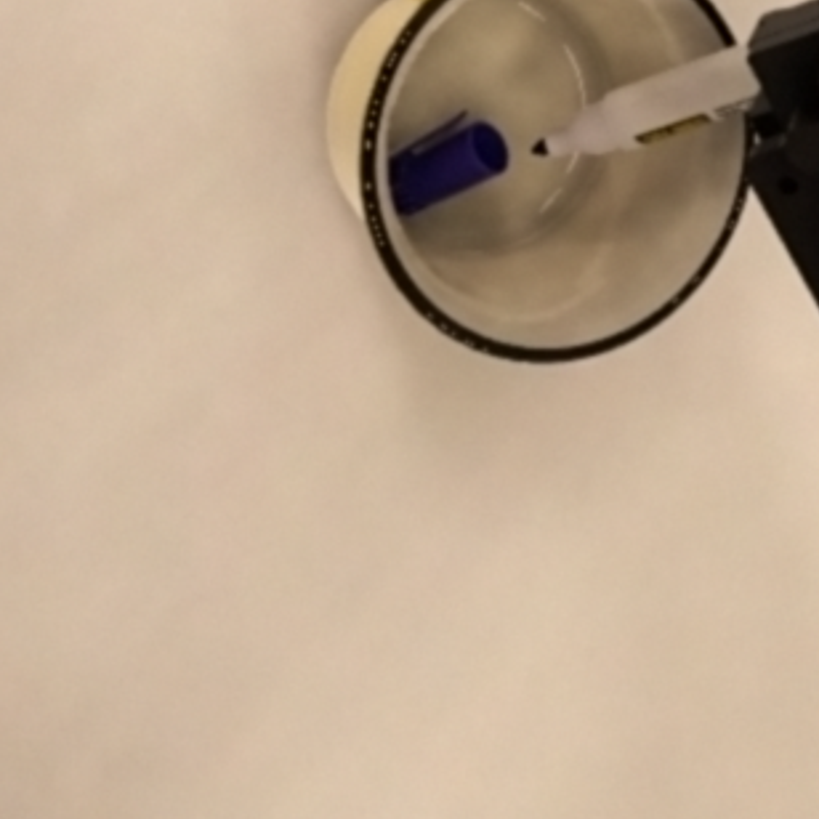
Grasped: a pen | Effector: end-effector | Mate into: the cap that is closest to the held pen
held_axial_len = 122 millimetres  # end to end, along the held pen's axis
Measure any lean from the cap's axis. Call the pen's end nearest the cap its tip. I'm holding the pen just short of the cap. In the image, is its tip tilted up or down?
Up
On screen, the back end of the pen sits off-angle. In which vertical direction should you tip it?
Up
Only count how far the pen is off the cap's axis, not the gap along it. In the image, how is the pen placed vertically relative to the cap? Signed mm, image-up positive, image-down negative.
-6 mm
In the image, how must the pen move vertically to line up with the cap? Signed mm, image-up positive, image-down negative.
+6 mm
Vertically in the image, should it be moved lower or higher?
Higher
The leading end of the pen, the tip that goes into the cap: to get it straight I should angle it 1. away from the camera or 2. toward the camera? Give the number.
2
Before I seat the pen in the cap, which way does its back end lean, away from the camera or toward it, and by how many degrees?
Toward the camera, by 4 degrees.
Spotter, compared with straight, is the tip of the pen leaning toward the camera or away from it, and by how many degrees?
Away from the camera, 4°
